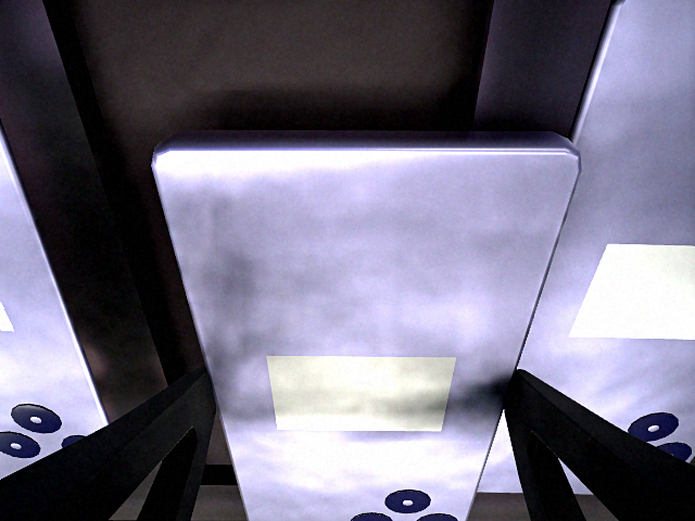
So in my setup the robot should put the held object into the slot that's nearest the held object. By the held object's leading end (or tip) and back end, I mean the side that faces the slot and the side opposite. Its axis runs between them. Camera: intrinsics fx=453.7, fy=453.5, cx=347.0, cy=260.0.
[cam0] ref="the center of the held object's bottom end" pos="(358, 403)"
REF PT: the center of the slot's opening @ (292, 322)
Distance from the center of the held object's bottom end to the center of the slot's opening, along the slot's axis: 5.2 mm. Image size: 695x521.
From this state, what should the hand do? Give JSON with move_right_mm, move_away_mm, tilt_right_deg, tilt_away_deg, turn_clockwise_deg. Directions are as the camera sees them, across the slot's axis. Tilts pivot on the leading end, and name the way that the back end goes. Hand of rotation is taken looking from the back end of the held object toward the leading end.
{"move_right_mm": -19.3, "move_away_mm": -25.1, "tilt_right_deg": 0, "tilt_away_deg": -1, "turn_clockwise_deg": 1}
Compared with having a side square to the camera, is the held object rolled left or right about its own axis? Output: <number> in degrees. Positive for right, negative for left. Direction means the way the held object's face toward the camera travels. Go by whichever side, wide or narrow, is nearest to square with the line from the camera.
+1
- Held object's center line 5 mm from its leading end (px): (359, 418)
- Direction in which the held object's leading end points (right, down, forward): [0.01, -0.59, 0.81]
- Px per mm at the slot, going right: 3.8
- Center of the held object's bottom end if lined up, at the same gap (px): (290, 336)
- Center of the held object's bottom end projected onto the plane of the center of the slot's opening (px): (358, 388)
